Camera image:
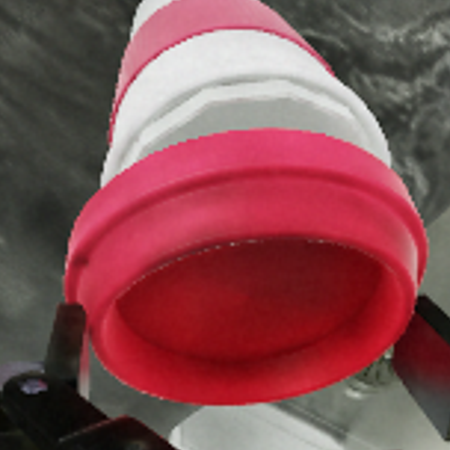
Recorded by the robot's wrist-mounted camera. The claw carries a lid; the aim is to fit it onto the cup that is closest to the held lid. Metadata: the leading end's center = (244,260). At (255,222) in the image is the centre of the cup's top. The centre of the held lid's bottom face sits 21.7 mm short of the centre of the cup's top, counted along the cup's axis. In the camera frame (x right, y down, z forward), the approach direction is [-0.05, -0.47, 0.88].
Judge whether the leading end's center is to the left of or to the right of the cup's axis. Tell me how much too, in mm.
5.6 mm left
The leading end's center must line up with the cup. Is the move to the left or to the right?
Right
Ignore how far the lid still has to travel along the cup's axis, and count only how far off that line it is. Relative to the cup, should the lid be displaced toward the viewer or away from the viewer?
Away from the viewer
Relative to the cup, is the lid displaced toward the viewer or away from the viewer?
Toward the viewer
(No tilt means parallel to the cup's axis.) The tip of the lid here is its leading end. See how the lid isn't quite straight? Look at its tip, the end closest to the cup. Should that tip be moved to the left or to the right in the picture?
Left
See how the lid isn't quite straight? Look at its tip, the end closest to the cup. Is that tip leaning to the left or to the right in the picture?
Right
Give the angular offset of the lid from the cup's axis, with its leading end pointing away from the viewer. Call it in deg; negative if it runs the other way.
-13.3
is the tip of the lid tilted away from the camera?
no
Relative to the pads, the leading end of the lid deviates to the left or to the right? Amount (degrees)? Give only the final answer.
0.1 degrees left
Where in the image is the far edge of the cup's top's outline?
(280,318)
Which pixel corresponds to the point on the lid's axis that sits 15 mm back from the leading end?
(251,309)
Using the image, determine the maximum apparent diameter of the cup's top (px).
276
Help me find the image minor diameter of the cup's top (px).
223
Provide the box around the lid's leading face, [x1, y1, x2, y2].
[68, 127, 414, 349]
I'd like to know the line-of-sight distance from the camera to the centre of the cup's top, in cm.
19.1 cm
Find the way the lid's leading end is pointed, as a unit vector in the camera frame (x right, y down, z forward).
[-0.03, -0.67, 0.74]
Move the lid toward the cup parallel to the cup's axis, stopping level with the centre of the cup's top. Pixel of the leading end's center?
(233,213)
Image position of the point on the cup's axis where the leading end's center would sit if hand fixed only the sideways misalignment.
(269,269)
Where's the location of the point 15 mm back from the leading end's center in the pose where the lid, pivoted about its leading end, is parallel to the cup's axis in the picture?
(254,299)
